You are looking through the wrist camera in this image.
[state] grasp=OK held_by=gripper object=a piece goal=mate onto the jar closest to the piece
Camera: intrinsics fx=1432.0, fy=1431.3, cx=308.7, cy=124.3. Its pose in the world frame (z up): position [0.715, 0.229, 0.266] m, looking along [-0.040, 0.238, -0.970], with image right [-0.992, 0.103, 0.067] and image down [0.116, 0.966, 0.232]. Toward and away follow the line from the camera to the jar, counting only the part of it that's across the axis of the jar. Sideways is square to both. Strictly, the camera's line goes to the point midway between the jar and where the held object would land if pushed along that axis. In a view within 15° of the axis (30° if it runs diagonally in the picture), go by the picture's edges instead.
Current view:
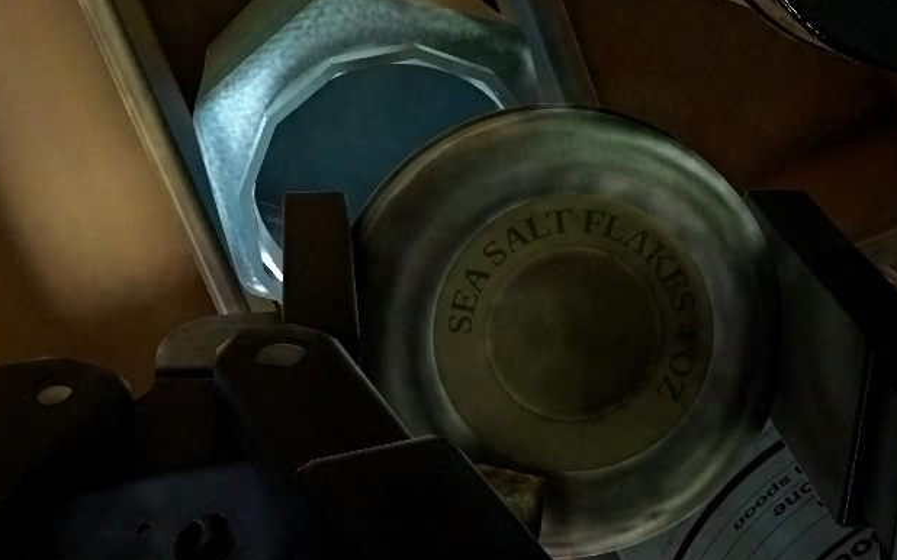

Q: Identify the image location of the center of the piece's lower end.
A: (550, 325)
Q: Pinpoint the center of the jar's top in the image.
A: (400, 207)
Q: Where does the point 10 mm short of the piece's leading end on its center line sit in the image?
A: (570, 346)
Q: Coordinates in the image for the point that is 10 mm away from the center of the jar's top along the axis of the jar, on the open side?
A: (410, 230)
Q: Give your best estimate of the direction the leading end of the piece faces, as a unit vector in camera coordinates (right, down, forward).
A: [-0.04, -0.08, 1.00]
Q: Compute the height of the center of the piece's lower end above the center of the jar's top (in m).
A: 0.0319
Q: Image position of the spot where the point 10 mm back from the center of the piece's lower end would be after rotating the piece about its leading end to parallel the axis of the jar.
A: (572, 360)
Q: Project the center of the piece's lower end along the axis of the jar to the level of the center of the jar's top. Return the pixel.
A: (496, 238)
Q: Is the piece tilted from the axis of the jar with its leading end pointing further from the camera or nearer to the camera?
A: further
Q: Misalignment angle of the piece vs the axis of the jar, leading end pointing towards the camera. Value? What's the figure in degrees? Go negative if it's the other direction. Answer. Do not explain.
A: -8.6
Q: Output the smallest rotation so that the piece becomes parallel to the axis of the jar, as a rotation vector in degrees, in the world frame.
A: [-9, -1, 0]
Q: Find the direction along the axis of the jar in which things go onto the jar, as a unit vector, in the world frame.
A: [0.00, 0.00, -1.00]
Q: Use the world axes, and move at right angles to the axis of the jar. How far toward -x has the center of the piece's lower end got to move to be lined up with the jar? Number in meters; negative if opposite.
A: -0.0124
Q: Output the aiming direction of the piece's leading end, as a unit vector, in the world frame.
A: [-0.01, 0.16, -0.99]
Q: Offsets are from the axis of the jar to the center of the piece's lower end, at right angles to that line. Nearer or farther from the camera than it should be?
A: farther
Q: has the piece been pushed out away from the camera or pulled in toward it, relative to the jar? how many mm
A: pushed out away from the camera, 10.2 mm
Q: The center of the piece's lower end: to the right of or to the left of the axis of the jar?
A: right
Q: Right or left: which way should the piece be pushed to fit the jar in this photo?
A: It should be pushed to the left.
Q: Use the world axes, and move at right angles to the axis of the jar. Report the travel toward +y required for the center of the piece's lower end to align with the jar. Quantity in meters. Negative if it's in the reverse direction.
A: -0.0059
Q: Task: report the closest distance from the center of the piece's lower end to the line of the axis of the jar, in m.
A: 0.0137
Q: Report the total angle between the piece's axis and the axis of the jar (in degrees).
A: 9.1
